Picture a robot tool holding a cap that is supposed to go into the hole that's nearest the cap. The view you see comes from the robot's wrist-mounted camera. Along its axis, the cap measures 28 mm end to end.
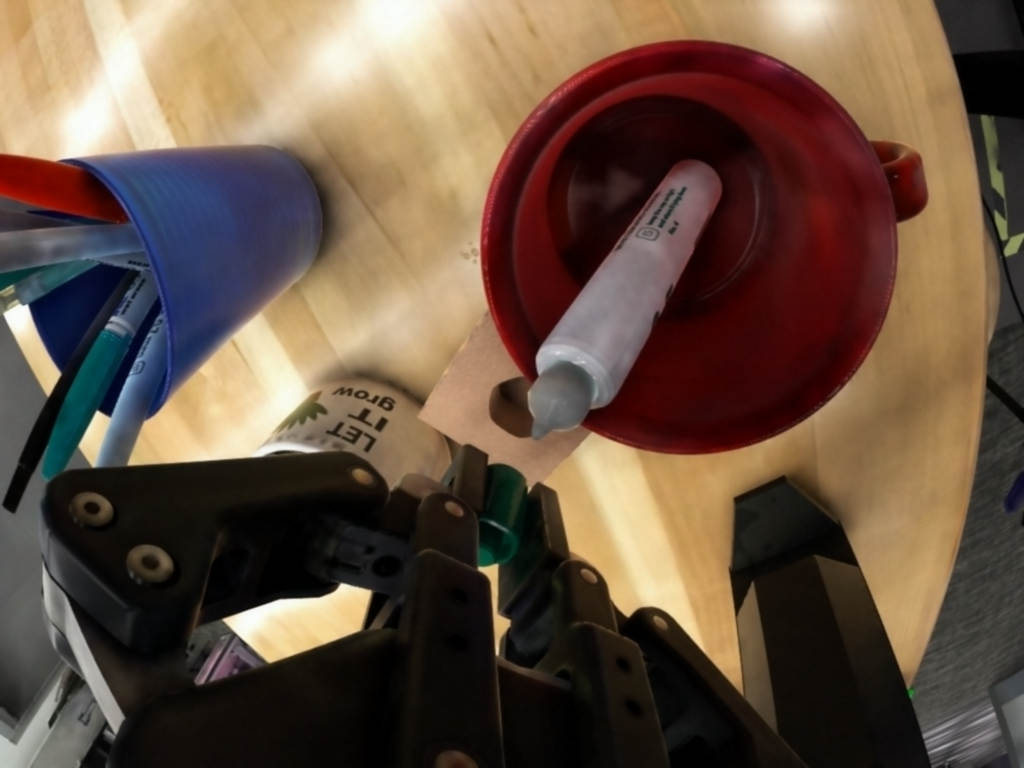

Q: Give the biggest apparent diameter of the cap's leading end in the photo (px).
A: 56 px
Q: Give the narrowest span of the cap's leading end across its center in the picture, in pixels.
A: 40 px
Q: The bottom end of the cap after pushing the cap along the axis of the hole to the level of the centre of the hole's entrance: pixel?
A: (517, 427)
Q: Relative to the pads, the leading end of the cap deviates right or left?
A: right
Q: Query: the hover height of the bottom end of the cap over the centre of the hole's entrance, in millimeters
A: 29.0 mm
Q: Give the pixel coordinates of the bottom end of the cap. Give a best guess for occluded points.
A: (501, 484)
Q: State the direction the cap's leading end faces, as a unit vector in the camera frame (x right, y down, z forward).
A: [0.18, -0.49, 0.85]
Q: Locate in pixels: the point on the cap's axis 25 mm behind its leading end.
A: (481, 549)
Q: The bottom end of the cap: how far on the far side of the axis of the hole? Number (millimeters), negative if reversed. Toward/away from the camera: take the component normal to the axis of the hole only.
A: 7.7
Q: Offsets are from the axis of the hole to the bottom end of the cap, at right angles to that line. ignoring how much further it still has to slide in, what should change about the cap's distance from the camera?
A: make it closer
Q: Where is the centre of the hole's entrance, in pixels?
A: (522, 408)
